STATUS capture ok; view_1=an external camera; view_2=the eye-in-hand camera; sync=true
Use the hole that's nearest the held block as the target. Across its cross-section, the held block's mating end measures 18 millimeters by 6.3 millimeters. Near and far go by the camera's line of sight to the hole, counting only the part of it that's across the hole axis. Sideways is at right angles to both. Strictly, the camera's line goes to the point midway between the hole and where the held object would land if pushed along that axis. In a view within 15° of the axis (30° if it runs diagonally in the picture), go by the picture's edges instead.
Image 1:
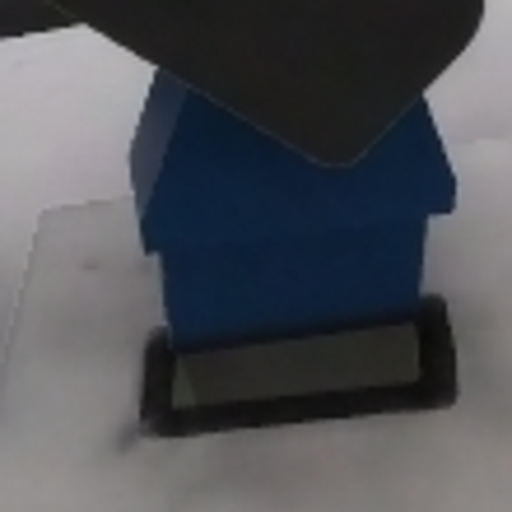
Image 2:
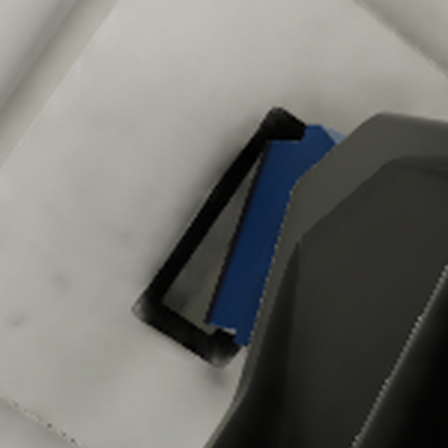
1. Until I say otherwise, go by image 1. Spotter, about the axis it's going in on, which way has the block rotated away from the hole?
Counterclockwise
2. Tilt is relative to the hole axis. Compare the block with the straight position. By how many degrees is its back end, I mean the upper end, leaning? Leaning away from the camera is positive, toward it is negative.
+4°
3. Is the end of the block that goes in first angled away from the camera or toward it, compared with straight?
toward
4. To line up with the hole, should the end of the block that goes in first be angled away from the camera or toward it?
away
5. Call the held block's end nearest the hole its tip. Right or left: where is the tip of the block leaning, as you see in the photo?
left
